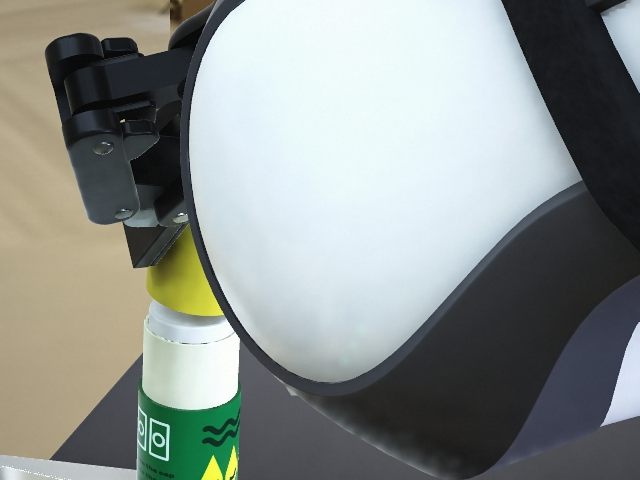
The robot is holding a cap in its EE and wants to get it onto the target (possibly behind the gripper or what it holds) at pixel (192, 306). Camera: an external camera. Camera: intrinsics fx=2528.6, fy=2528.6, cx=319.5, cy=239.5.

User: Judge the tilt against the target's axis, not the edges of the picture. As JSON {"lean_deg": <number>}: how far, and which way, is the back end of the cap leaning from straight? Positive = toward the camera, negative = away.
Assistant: {"lean_deg": 3}
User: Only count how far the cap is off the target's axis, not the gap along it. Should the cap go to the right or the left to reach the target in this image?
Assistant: The left
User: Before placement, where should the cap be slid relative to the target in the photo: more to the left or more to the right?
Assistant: It should be slid more to the left.
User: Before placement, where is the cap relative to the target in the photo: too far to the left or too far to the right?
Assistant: It's too far to the right.
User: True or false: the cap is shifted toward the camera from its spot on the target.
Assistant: False
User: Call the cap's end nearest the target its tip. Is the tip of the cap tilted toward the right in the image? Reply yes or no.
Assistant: no
